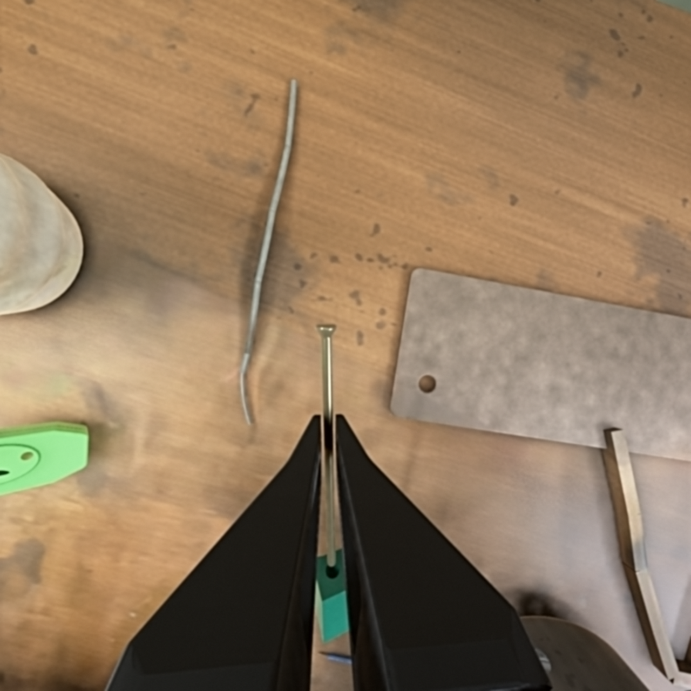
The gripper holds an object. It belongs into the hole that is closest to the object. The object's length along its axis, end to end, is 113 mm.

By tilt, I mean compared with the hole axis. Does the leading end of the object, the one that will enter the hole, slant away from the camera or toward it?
toward

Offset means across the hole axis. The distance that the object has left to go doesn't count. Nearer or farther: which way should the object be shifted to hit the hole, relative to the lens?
Farther
